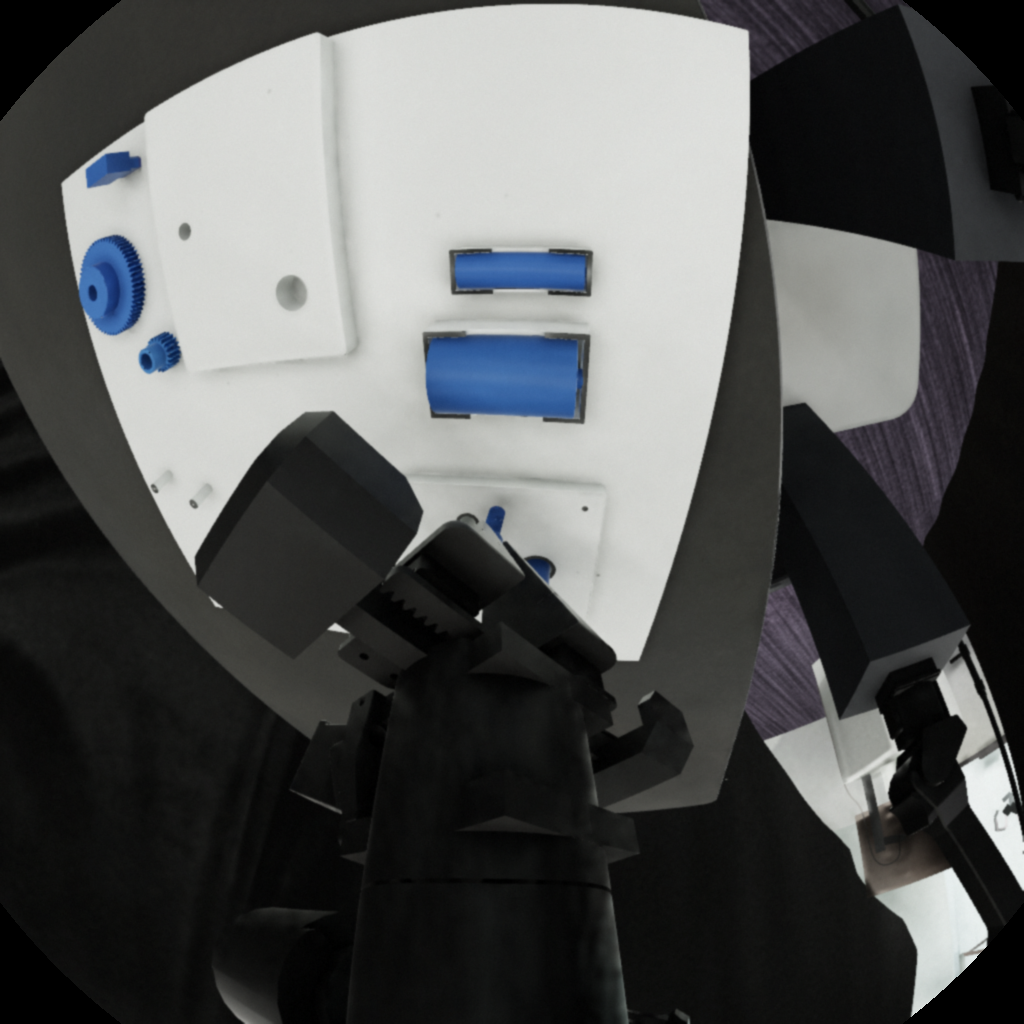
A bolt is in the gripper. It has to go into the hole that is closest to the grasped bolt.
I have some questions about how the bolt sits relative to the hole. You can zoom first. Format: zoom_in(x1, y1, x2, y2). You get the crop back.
zoom_in(410, 430, 560, 580)
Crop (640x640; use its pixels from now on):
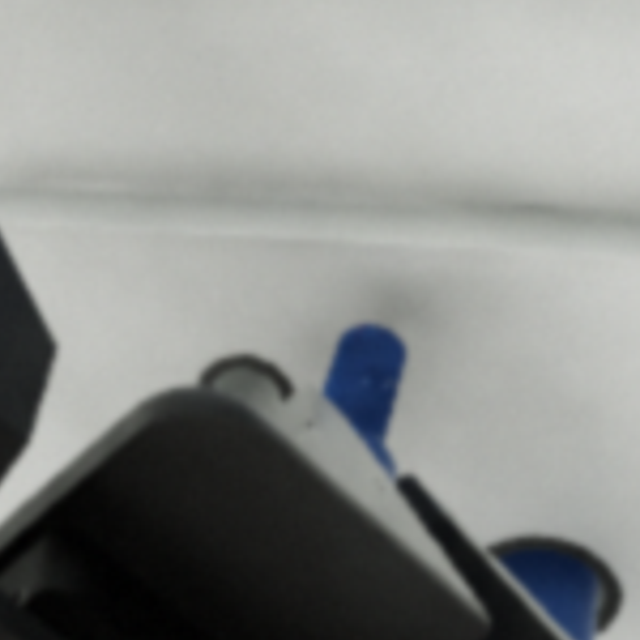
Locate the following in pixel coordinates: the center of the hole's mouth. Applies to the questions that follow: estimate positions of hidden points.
(246, 395)
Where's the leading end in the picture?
(371, 350)
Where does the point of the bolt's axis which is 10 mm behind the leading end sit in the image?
(356, 405)
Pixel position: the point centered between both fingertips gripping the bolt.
(349, 462)
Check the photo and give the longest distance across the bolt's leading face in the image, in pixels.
70 px
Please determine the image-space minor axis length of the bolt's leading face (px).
53 px
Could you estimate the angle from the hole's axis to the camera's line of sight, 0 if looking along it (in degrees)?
42°
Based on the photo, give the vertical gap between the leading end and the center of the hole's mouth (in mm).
5.9 mm
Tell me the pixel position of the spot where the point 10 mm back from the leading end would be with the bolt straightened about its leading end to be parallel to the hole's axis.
(359, 405)
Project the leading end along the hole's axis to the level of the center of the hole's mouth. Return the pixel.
(378, 320)
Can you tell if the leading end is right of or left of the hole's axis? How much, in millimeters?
right, 13.3 mm
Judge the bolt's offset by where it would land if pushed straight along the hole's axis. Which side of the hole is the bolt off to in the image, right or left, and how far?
Right, 13.3 mm
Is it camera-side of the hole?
Yes.
